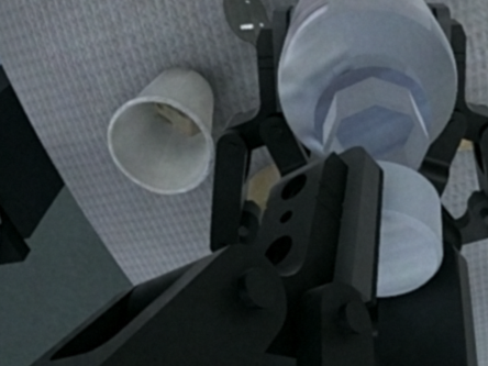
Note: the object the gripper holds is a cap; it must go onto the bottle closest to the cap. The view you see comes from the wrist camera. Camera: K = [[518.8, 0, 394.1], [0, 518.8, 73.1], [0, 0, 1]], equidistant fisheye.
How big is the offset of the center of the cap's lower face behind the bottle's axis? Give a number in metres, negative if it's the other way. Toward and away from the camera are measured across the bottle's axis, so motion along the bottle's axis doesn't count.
0.0139
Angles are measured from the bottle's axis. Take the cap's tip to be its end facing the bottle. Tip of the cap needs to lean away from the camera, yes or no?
Yes
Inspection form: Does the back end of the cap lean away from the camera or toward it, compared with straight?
The back end leans 7° away from the camera.
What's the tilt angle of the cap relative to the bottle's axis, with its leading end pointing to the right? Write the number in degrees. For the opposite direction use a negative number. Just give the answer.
8
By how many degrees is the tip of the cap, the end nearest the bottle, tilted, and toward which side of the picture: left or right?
8° to the right
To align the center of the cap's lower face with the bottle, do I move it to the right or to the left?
right
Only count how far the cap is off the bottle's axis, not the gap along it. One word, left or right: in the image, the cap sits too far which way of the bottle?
left
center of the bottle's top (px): (376, 147)
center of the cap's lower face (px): (376, 208)
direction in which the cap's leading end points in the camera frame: [0.03, -0.52, 0.86]
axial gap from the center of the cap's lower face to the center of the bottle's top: 0.0057 m
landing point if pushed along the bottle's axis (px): (375, 194)
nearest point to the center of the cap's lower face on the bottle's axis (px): (378, 160)
